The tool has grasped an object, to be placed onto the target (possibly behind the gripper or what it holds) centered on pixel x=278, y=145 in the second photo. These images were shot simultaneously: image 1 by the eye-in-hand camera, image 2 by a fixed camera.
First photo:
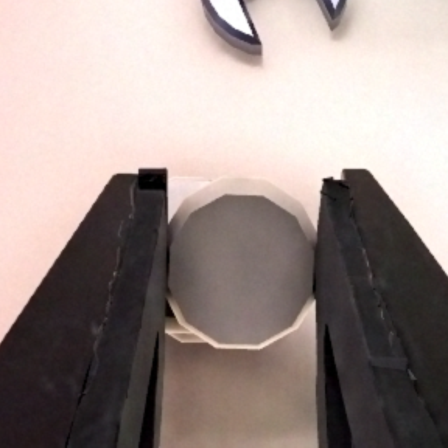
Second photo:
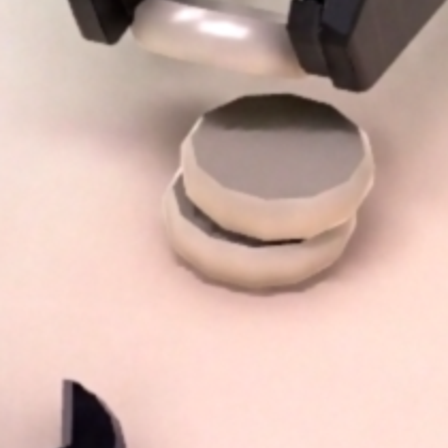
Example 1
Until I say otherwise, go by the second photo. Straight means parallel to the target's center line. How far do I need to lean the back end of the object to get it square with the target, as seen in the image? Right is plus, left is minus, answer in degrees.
-9°
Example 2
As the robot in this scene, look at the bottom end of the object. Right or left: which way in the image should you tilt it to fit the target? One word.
right
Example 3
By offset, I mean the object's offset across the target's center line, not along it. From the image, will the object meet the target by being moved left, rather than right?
No
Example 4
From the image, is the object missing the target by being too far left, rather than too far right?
Yes
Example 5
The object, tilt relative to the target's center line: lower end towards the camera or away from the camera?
Towards
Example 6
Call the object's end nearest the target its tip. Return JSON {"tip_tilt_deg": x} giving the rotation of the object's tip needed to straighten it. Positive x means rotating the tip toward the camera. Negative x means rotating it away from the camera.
{"tip_tilt_deg": -33}
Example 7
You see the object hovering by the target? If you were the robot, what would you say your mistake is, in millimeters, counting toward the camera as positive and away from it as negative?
-4.3 mm
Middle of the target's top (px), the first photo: (186, 246)
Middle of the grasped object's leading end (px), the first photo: (240, 254)
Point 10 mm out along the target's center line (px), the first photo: (180, 213)
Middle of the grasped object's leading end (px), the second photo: (224, 61)
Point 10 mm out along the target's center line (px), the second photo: (282, 50)
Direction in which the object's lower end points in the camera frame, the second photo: [-0.19, 0.98, 0.04]
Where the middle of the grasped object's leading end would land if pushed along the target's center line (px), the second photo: (222, 112)
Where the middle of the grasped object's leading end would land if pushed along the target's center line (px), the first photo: (241, 270)
